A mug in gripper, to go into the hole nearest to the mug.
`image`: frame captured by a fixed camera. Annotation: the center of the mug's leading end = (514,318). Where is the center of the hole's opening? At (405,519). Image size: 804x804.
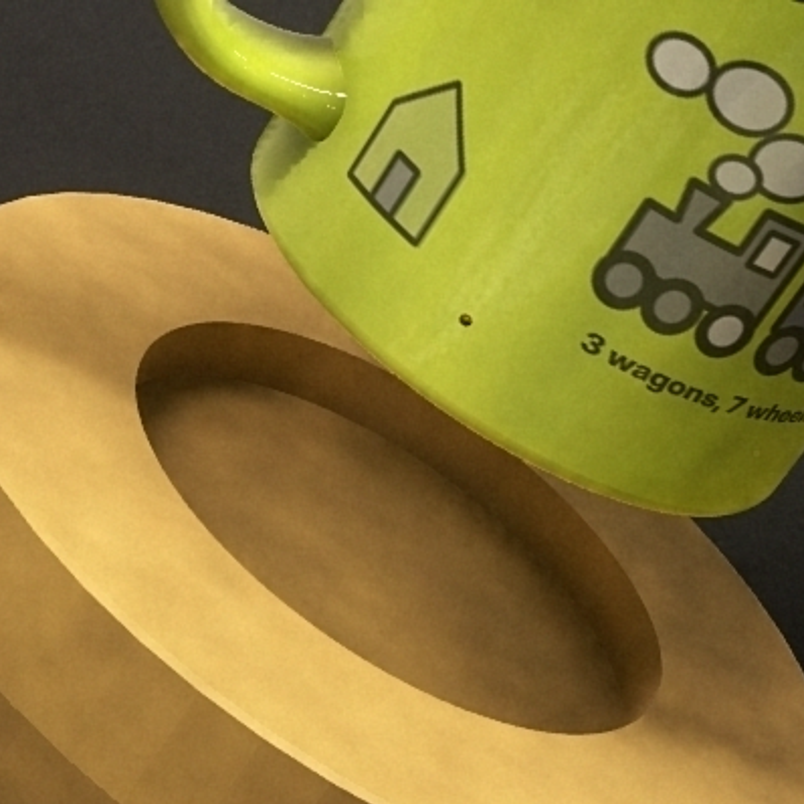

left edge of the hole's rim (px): (152,342)
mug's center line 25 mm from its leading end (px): (614,171)
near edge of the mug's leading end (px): (443,418)
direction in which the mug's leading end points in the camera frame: [-0.50, 0.73, 0.46]
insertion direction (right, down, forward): [-0.52, 0.73, 0.45]
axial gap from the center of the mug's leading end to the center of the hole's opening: 32.9 mm
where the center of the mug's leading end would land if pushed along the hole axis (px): (388,499)
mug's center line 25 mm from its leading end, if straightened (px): (616,172)
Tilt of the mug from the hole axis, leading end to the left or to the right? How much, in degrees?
1° right
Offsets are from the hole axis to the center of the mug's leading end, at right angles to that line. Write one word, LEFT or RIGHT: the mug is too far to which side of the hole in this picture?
LEFT
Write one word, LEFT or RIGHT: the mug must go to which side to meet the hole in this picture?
RIGHT
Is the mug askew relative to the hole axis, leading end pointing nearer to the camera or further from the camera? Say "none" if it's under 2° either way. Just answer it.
none
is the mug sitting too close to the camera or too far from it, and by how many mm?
too far from the camera, 2.1 mm
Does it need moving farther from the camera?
No.
